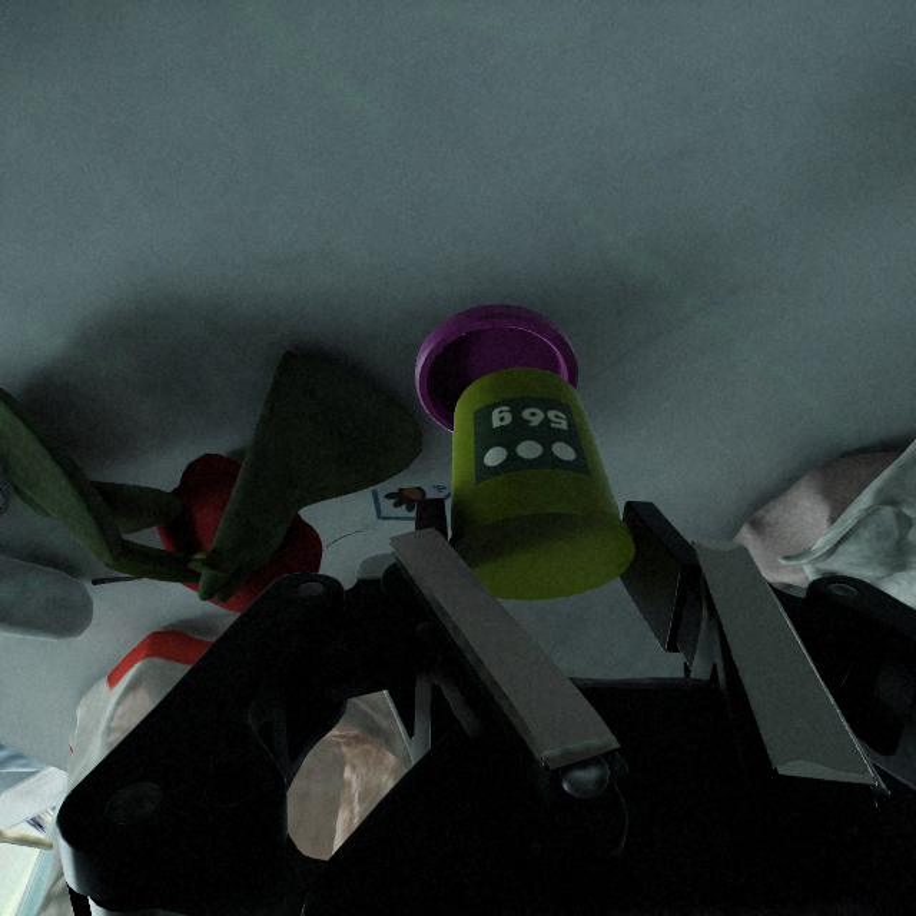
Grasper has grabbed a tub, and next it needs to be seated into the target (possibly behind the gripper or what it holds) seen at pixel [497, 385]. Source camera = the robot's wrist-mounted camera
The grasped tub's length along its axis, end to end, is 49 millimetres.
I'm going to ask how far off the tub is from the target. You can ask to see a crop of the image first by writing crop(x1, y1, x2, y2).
crop(310, 230, 680, 600)
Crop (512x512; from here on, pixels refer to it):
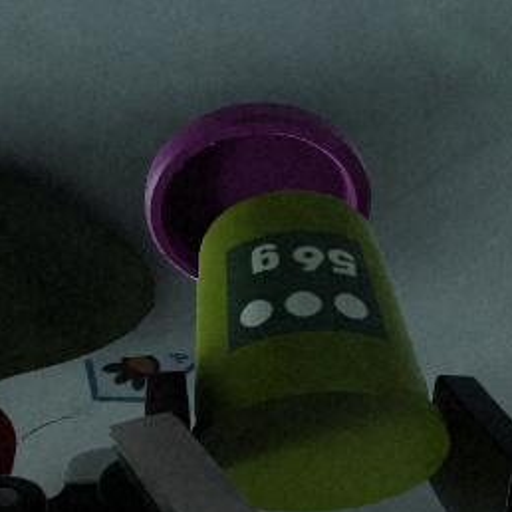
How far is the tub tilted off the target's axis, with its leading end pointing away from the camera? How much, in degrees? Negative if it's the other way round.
-8
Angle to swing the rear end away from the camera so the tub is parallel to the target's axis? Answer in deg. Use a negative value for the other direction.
-8
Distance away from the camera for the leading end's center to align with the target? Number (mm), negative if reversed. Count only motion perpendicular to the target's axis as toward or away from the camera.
0.1
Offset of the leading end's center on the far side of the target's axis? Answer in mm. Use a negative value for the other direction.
-0.1
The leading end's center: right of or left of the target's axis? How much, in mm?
right, 5.3 mm
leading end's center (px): (286, 248)
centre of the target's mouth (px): (258, 214)
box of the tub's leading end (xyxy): [199, 187, 374, 301]
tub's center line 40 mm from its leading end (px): (302, 414)
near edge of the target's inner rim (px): (250, 134)
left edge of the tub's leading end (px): (199, 257)
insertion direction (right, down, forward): [-0.01, -0.72, 0.69]
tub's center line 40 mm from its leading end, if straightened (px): (302, 397)
